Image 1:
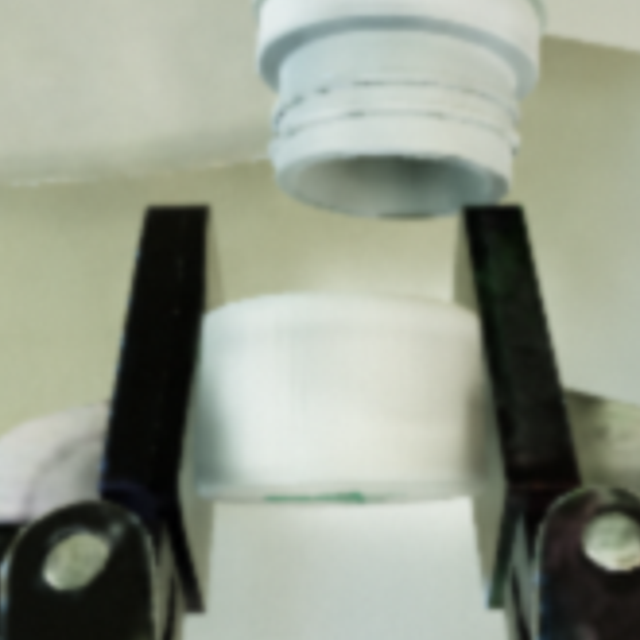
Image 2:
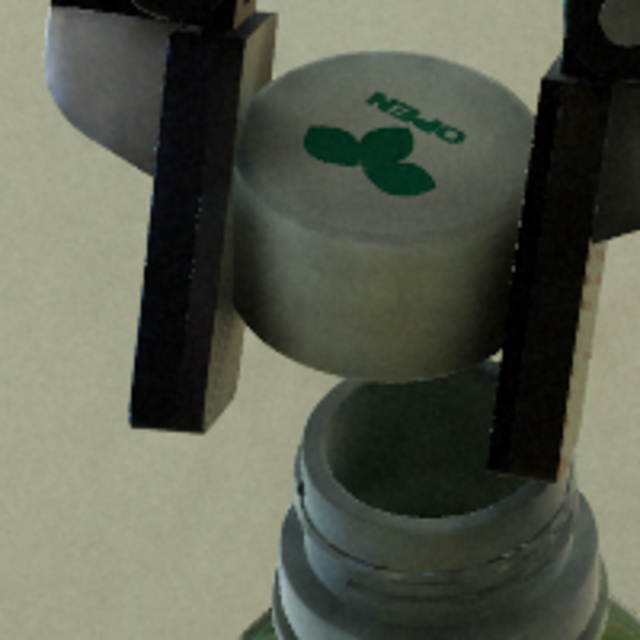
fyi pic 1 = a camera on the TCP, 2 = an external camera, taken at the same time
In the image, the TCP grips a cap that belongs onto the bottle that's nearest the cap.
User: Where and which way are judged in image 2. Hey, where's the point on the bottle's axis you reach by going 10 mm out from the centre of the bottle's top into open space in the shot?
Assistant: (430, 363)

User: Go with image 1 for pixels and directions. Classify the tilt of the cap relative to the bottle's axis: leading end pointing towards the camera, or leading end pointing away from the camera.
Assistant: away

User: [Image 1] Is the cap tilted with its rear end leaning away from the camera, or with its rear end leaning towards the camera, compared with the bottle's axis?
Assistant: towards

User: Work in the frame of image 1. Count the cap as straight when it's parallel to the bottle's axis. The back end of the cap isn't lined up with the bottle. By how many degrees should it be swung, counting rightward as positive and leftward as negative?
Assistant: -4°

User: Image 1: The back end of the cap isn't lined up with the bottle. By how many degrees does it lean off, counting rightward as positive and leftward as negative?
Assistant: +4°

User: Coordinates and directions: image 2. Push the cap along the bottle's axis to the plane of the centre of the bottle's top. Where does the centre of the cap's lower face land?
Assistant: (390, 408)

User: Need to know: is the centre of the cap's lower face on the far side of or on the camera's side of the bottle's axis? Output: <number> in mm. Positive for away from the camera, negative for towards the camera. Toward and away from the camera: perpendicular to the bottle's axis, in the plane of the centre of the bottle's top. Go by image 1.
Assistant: -4

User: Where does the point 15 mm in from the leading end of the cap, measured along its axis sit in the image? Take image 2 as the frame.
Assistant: (388, 160)

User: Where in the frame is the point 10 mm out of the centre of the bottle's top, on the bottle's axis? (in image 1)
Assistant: (388, 279)

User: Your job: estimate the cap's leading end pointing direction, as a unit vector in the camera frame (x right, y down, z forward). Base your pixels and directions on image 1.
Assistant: [-0.02, -0.97, 0.23]

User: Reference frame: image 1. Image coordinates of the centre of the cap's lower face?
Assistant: (339, 325)

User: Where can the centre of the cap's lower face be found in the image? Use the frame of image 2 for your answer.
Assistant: (383, 285)

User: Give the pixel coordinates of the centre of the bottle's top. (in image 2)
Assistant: (433, 440)

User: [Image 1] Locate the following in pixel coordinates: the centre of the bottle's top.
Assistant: (392, 188)

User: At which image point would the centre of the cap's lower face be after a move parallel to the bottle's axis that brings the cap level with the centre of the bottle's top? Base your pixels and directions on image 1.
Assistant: (347, 175)

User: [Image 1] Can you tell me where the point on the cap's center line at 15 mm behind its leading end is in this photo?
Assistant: (341, 473)

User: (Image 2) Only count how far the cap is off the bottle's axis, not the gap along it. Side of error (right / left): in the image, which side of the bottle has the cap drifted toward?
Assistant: Left

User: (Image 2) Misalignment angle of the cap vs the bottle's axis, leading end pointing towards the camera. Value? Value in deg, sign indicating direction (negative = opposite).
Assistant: 2

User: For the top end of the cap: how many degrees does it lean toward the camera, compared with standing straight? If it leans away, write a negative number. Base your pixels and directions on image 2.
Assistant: -2°
